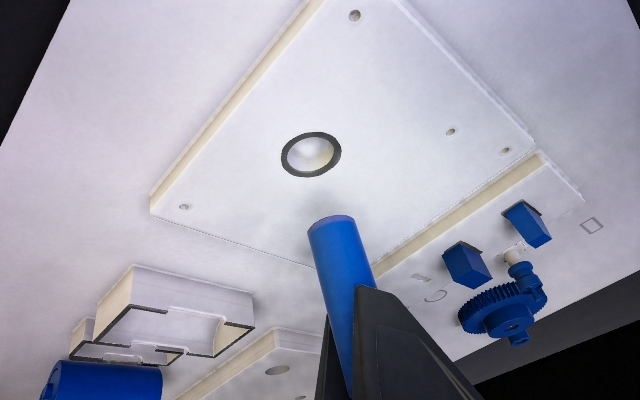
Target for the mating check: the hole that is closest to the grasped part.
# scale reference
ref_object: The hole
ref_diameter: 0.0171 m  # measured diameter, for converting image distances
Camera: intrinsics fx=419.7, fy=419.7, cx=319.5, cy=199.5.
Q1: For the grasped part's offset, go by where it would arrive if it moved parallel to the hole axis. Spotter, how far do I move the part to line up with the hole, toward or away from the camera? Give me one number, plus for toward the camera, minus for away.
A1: +3.8 mm
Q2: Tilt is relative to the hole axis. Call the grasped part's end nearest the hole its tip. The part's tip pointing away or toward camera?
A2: toward
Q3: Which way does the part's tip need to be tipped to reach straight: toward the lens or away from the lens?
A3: Away from the lens, by 9°.
